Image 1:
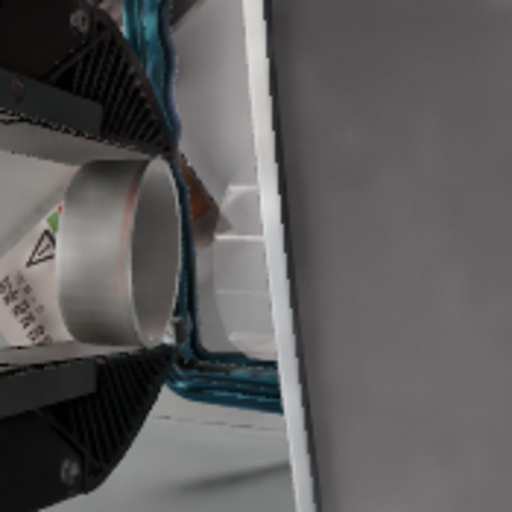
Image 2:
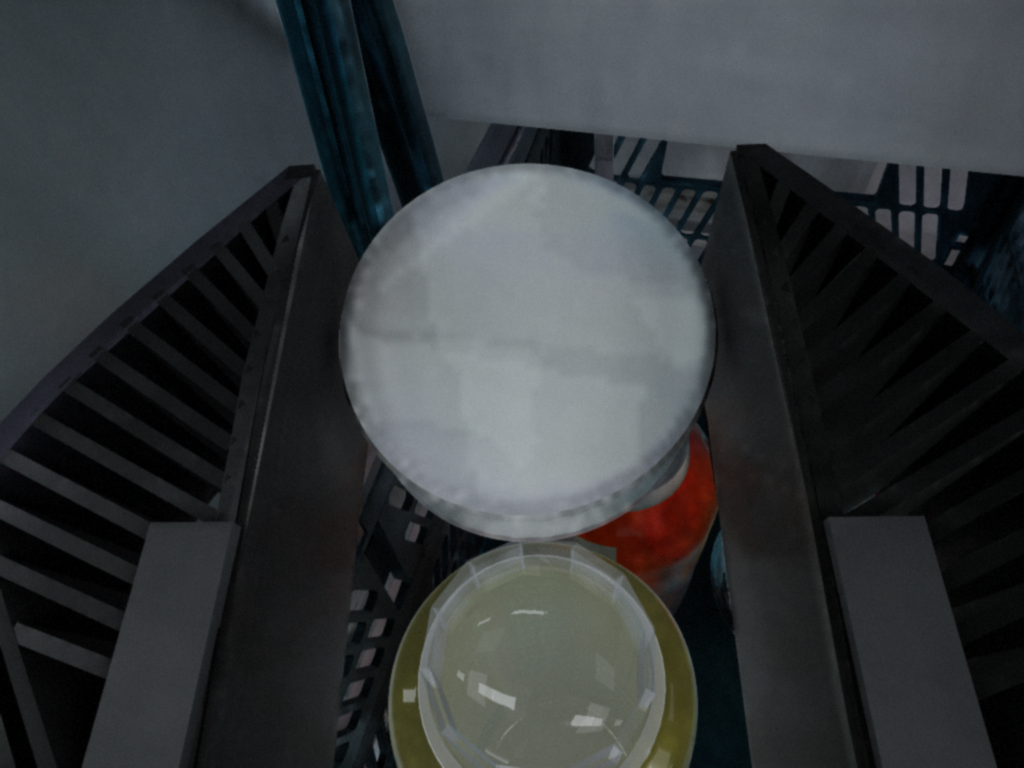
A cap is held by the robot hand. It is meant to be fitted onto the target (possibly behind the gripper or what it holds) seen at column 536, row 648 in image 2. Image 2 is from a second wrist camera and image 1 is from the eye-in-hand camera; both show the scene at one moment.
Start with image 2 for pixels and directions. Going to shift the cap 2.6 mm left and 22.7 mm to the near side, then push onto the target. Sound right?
No. Swing the cap's back end 16 degrees to the far side, pivoting on its leading end. Then make that move, and slide it straight on.
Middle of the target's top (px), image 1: [259, 258]
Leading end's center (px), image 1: [157, 253]
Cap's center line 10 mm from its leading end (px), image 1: [112, 252]
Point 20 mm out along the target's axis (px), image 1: [158, 255]
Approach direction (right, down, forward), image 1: [0.97, 0.05, -0.24]
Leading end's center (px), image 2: [531, 377]
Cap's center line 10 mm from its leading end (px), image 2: [528, 344]
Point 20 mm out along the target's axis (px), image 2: [530, 602]
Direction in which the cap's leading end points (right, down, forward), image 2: [0.06, 0.35, 0.94]
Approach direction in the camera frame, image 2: [0.07, 0.59, 0.80]
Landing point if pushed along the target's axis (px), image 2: [540, 503]
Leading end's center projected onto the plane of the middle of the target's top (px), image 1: [310, 257]

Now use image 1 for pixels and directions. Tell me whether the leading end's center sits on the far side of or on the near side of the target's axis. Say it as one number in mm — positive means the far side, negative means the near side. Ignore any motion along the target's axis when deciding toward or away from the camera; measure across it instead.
22.9

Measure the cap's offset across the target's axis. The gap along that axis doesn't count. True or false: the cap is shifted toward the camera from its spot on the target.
False

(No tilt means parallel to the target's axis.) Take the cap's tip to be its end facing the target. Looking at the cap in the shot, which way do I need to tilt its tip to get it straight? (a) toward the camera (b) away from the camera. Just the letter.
a
